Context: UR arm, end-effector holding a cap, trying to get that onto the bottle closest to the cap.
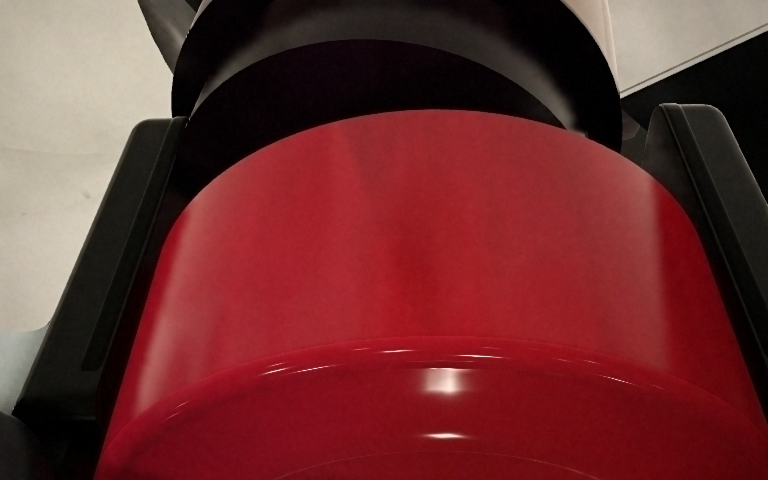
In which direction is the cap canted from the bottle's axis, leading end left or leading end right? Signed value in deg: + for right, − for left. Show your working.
Leading end at (427, 323)
10 mm back along its center line: (429, 417)
If it were straight, that would be at (419, 416)
The difference has a component of 10.4 px right
At about 11.87 px/mm, that's 10.4 / 11.87 = 0.9 mm
Its tail end leans asin(0.9 / 10) = 5° that way, so its leading end points left
Final answer: -5
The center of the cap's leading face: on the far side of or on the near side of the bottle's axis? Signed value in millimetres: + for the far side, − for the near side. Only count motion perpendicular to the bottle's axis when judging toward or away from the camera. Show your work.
Leading end at (427, 323), bottle at (380, 222)
Gap along the axis ≈ 10.5 mm
Pushed straight on, it lands at (434, 242)
Its miss has a component of 13.6 px to the far side
Scale that way ≈ 6.92 px/mm
Offset = 13.6 / 6.92 = 2.0 mm
Final answer: 2.0
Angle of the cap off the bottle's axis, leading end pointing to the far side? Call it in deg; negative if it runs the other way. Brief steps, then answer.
If it were straight, the cap would be seen about 52° from end-on
It's seen about 52° from end-on
Its tail end leans 52 - 52 = 0°
Final answer: 0
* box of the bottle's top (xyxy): [176, 40, 596, 348]
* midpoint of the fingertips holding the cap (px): (423, 169)
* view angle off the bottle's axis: 45 deg
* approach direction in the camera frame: [0.11, -0.71, 0.69]
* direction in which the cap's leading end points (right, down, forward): [0.02, -0.72, 0.70]
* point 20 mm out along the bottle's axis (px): (354, 390)
